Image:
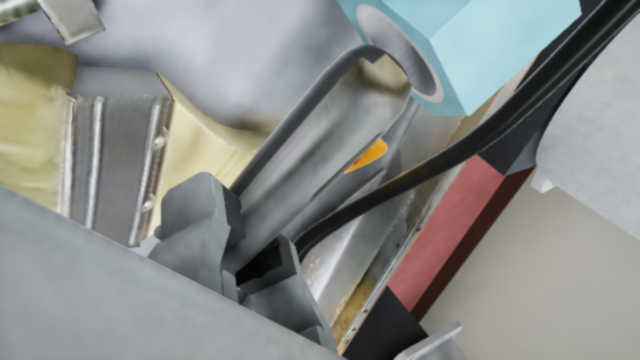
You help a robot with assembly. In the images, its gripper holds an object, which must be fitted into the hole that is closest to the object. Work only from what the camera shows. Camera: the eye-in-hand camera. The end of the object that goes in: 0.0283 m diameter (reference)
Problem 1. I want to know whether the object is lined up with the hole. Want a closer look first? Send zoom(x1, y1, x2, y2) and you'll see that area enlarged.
zoom(150, 0, 440, 290)
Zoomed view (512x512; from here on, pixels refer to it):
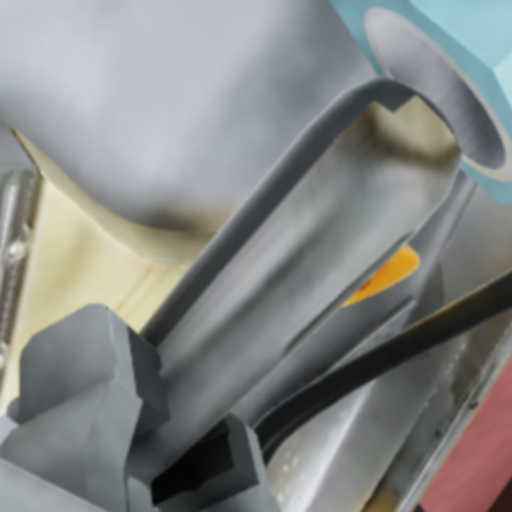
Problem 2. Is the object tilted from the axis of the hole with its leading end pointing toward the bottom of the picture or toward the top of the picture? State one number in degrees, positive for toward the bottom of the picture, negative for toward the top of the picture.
-4
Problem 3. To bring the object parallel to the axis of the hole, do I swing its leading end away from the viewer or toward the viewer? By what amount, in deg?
4° toward
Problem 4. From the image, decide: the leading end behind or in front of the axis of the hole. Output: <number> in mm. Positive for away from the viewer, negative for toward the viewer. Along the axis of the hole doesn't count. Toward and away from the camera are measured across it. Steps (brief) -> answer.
Leading end at (429, 106), hole at (438, 98)
Gap along the axis ≈ 1.2 mm
Pushed straight in, it lands at (434, 102)
Its miss has a component of 5.7 px away from the viewer
Scale that way ≈ 1.54 px/mm
Offset = 5.7 / 1.54 = 3.7 mm
=> 3.7
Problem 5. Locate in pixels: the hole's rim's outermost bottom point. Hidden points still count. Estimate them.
(499, 169)
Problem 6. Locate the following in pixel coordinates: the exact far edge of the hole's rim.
(421, 115)
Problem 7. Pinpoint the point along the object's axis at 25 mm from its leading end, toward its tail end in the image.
(339, 204)
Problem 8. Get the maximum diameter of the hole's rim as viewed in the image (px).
190
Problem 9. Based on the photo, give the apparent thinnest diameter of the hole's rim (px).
54
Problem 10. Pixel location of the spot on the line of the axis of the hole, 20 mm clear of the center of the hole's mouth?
(357, 173)
